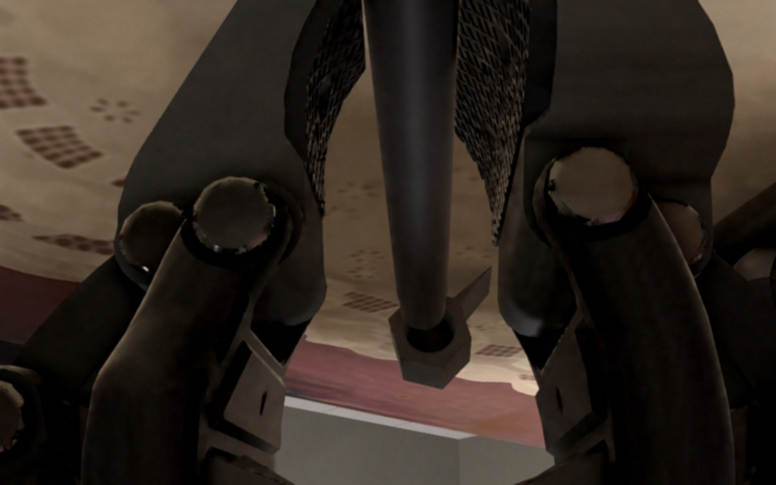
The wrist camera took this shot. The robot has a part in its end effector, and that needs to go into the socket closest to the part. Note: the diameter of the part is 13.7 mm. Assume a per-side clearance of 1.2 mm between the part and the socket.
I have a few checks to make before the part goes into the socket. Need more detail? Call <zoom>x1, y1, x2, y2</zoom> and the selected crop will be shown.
<zoom>340, 200, 520, 380</zoom>
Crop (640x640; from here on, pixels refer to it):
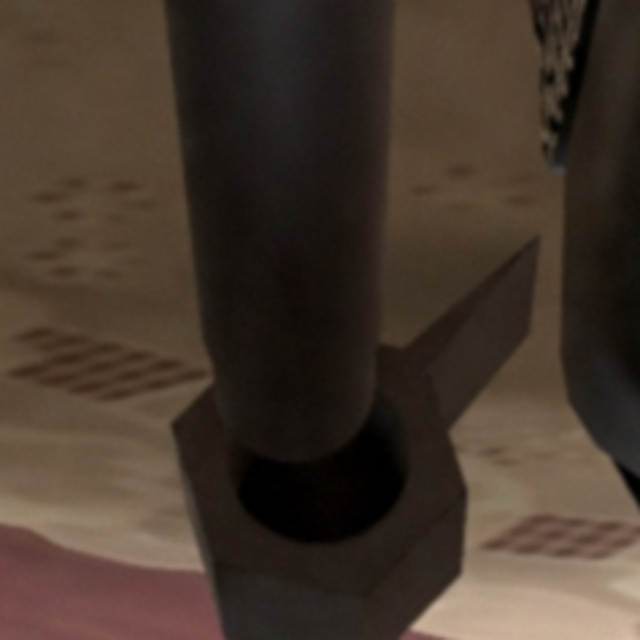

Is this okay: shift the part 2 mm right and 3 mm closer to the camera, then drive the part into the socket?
Not yet. That move goes the wrong way. Move the part 2 mm right and 3 mm farther from the camera. Then slide it straight in.
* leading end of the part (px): (294, 387)
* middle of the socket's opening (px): (318, 455)
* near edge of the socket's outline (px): (324, 543)
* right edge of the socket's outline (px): (410, 448)
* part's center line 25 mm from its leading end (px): (290, 280)
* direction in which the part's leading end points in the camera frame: [0.05, 0.38, 0.92]
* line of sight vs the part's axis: 18.1°
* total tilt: 1.2°
